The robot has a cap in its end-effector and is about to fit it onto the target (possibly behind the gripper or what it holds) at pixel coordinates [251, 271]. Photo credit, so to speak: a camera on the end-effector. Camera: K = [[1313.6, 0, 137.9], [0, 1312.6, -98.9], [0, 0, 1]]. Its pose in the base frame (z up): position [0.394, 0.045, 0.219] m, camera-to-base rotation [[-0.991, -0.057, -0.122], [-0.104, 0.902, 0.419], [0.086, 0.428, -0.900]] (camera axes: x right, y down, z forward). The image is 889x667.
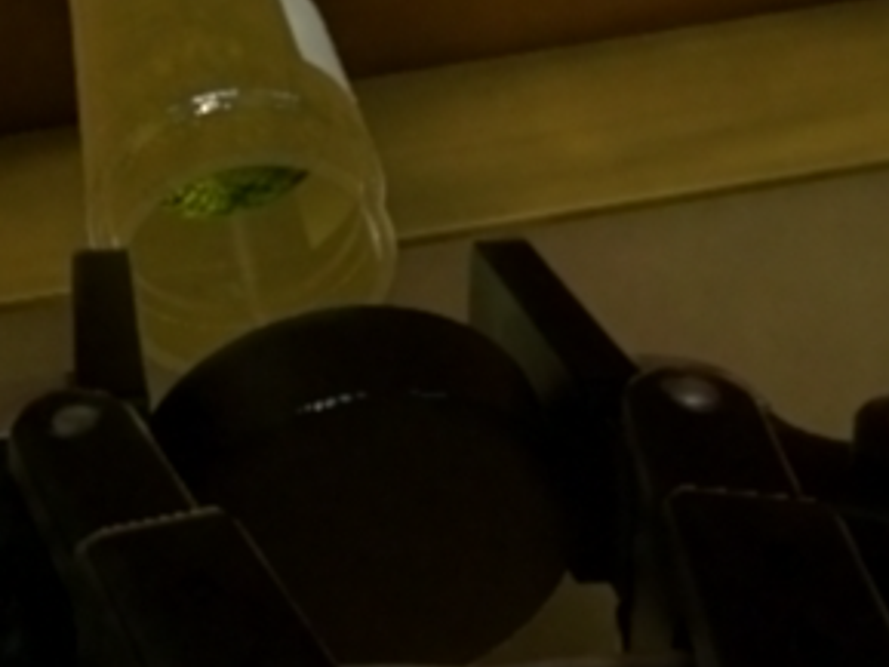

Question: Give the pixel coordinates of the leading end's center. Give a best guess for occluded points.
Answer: (337,461)
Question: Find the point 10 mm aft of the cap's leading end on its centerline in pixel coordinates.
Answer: (360,543)
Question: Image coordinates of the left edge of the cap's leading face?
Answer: (136,511)
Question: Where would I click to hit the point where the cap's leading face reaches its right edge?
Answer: (539,411)
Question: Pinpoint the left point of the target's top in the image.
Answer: (108,307)
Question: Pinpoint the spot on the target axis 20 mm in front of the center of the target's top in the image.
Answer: (279,388)
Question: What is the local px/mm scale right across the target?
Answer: 7.6
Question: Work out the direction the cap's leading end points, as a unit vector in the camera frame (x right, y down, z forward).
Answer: [-0.09, -0.43, 0.90]
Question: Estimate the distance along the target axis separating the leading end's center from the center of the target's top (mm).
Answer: 34.3 mm
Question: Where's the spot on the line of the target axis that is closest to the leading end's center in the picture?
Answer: (304,489)
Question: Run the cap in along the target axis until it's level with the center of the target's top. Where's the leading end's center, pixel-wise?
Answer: (278,247)
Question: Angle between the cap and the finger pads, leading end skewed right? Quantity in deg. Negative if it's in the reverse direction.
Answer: -2.5
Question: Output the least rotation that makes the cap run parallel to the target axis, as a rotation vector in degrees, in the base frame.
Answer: [0, 0, 0]
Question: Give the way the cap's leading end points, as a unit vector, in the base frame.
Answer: [0.00, 0.00, -1.00]
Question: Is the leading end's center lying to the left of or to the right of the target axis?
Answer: right
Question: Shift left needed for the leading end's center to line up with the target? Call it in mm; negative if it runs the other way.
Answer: 4.2
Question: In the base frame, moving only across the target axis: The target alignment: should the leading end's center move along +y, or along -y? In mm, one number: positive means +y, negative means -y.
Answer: 4.1
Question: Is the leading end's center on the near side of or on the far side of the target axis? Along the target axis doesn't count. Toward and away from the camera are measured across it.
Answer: near side
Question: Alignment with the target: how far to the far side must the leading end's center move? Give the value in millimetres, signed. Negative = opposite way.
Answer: 2.9
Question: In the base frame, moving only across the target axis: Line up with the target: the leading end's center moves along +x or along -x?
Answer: +x
